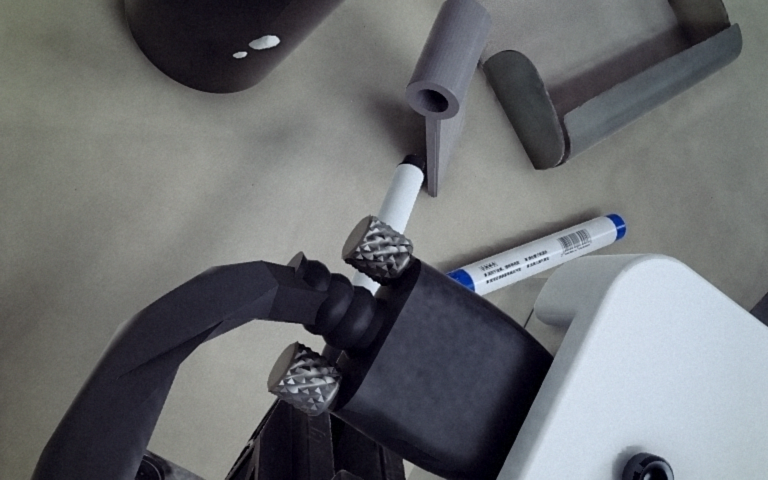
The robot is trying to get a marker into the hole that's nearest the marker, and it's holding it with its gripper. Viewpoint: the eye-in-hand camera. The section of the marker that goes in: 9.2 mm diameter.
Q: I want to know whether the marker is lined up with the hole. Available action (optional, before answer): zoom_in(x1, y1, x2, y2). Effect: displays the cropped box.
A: zoom_in(300, 60, 550, 310)
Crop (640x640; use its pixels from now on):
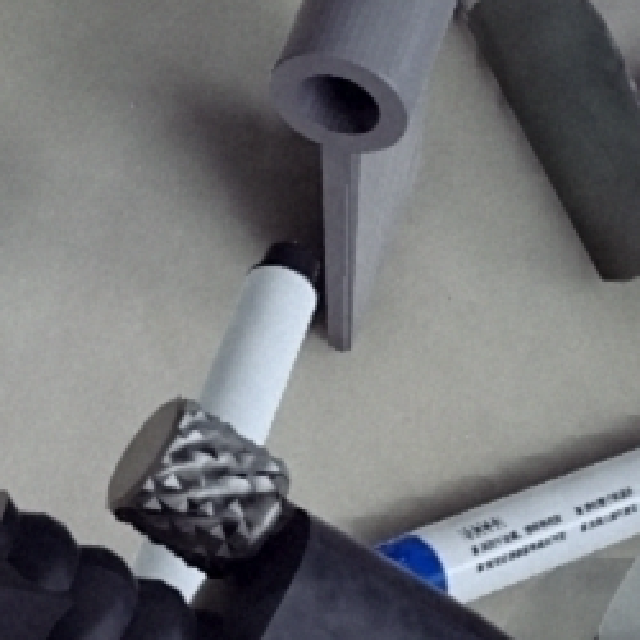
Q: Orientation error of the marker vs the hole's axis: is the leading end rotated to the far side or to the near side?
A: far side
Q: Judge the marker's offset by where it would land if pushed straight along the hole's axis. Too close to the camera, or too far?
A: Too close.
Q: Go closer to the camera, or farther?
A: Farther.
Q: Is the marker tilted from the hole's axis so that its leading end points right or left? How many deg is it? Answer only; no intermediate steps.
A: 0°
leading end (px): (292, 260)
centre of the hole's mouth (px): (337, 105)
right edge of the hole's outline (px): (379, 121)
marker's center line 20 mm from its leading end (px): (246, 379)
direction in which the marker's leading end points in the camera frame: [0.30, -0.77, 0.56]
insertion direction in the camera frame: [0.33, -0.84, 0.43]
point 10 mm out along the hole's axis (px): (314, 162)
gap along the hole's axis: 29.6 mm
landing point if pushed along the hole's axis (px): (363, 81)
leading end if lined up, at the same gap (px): (267, 280)
